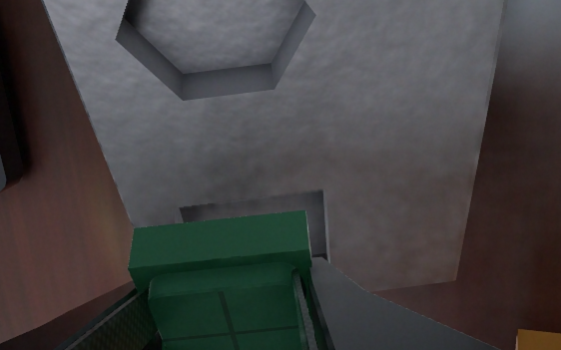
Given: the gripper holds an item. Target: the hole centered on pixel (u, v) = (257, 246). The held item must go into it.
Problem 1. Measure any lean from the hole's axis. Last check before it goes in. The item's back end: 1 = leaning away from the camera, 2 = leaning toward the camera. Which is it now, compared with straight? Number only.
2
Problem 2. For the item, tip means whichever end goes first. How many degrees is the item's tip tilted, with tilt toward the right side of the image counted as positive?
3.0°
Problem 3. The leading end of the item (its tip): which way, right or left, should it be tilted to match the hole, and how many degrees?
Left, 3.0°
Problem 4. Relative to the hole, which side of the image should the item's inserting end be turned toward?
Left
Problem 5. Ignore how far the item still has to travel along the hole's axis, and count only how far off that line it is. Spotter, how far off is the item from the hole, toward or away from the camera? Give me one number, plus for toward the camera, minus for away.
+24.2 mm
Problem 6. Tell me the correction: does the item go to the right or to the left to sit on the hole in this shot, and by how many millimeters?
To the right, 5.6 millimeters
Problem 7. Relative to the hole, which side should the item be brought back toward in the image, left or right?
Right
